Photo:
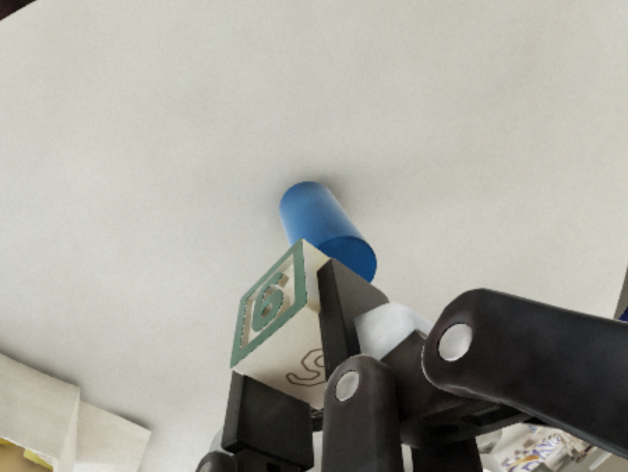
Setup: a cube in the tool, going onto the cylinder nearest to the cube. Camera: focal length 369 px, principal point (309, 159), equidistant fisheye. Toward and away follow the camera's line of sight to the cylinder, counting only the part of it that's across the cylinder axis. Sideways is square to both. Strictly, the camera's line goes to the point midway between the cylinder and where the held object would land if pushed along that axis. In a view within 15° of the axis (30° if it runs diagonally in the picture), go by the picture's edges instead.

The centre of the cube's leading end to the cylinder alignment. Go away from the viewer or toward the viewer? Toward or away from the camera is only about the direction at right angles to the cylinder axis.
Away
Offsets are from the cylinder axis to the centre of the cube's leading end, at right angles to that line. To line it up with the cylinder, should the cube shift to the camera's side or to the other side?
the other side
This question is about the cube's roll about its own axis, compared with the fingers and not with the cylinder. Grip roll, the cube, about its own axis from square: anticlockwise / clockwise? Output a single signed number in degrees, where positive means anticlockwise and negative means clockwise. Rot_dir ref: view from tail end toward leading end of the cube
-1
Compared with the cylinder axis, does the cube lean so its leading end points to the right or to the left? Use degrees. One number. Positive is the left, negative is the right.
-8
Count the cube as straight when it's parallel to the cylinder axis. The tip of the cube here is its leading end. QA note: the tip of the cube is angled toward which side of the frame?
Right
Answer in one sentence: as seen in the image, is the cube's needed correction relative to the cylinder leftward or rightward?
Its needed correction is rightward.
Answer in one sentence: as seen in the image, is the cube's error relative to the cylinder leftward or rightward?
Its error is leftward.
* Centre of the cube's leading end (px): (306, 294)
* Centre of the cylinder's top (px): (340, 272)
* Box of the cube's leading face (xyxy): [239, 235, 373, 341]
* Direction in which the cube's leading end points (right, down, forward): [-0.06, -0.29, 0.95]
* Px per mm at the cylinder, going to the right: 2.8
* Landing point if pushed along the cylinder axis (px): (298, 269)
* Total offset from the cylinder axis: 15.6 mm
